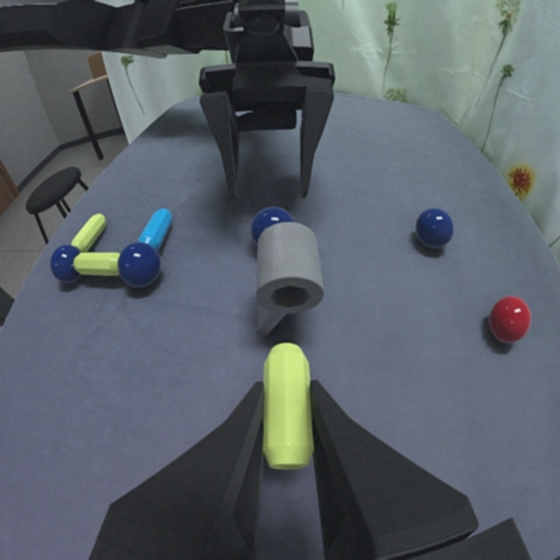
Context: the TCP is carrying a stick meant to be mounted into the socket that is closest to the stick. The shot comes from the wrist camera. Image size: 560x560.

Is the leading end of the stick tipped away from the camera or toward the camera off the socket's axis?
away
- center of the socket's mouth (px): [290, 297]
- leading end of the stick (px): [286, 351]
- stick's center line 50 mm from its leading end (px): [288, 463]
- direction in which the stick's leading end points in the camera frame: [-0.01, -0.67, 0.74]
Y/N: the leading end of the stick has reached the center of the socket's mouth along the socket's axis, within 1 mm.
no
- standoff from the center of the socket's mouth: 28.7 mm
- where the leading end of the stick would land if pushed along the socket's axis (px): [284, 297]
